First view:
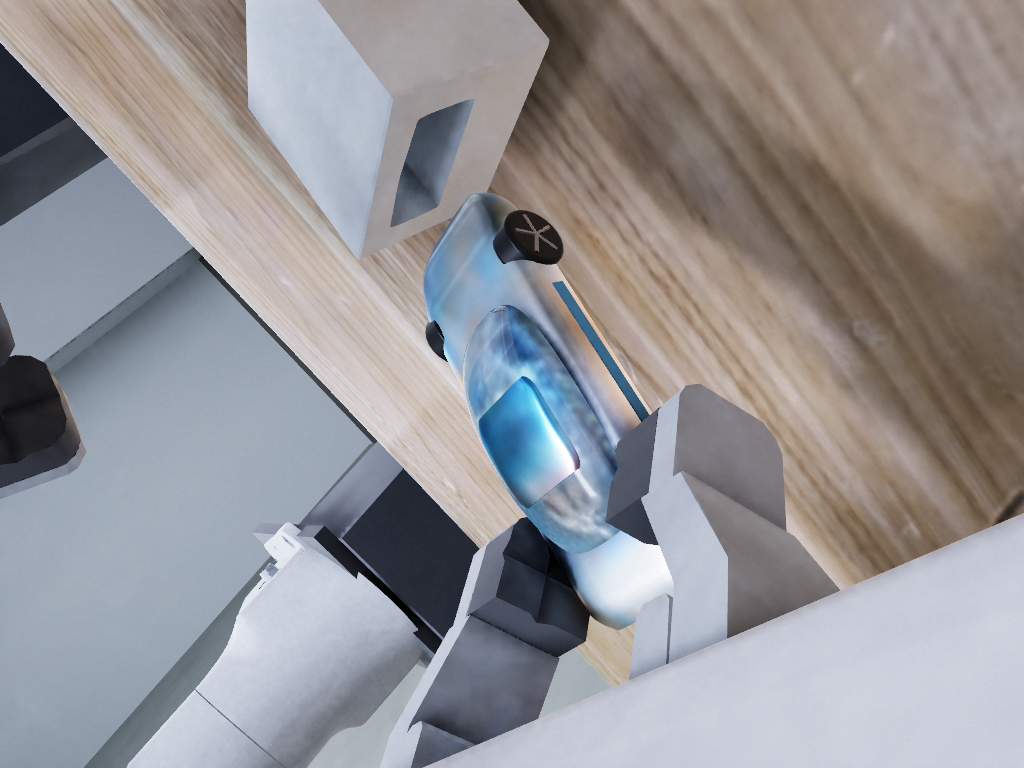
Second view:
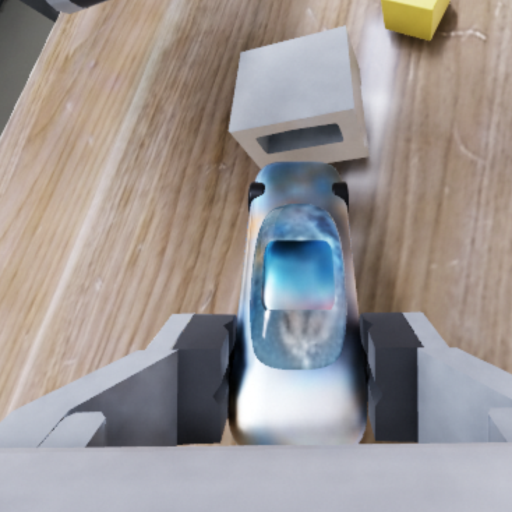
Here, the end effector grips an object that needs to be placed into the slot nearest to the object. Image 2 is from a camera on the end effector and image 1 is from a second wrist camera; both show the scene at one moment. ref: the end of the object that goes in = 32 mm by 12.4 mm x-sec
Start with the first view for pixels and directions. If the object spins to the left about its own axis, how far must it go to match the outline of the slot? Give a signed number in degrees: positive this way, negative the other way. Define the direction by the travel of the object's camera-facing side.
18

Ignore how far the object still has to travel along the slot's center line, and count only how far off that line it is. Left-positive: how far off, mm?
3.0 mm

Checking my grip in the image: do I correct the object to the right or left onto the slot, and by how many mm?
Right, 3.0 mm

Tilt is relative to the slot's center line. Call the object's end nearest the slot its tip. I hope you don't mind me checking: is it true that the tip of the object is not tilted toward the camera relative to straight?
Yes

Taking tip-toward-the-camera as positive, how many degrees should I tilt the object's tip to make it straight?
7 degrees

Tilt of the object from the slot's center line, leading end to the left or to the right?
right

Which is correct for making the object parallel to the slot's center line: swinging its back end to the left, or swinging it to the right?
right

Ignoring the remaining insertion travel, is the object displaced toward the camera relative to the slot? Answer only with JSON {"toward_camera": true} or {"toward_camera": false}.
{"toward_camera": true}
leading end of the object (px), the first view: (450, 224)
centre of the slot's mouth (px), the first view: (427, 168)
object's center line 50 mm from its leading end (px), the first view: (587, 456)
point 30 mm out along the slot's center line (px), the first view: (519, 289)
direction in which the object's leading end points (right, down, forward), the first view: [-0.48, -0.83, 0.28]
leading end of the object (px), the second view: (298, 162)
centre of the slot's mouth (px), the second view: (299, 139)
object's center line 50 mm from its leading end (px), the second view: (298, 311)
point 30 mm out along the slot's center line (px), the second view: (298, 211)
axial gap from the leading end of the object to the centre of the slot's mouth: 13.0 mm
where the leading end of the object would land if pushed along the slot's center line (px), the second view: (299, 132)
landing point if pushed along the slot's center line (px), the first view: (410, 172)
